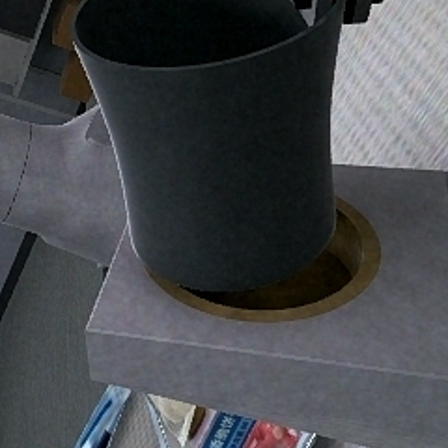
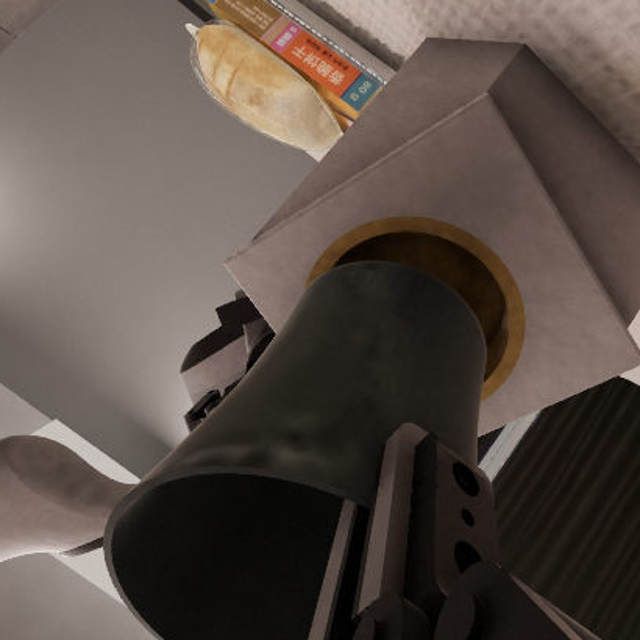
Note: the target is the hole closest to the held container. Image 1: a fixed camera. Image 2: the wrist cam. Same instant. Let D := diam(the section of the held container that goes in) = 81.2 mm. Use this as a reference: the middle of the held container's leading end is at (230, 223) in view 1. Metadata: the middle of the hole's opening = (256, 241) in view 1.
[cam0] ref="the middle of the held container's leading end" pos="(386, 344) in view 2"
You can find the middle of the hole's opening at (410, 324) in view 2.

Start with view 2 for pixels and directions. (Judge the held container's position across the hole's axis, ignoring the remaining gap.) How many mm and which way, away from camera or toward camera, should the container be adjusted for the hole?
8 mm toward the camera.

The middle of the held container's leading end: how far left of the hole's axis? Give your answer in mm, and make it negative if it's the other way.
+7

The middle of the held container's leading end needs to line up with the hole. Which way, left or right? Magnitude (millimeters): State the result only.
right, 7 mm

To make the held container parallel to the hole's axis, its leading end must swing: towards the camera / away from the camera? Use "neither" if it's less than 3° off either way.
away

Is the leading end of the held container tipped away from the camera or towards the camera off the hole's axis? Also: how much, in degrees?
towards, 8°

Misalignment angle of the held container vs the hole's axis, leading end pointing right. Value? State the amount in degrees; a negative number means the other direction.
+1
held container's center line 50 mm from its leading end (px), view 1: (217, 119)
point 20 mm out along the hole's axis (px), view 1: (258, 201)
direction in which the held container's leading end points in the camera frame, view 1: [0.23, 0.74, 0.63]
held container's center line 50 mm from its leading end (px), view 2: (353, 447)
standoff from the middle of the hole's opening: 8 mm
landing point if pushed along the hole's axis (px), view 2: (389, 334)
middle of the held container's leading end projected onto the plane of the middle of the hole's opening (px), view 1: (229, 239)

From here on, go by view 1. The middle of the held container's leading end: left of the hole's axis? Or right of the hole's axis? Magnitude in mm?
left, 11 mm

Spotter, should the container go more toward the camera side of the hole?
Yes

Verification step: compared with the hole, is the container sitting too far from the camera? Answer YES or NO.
YES
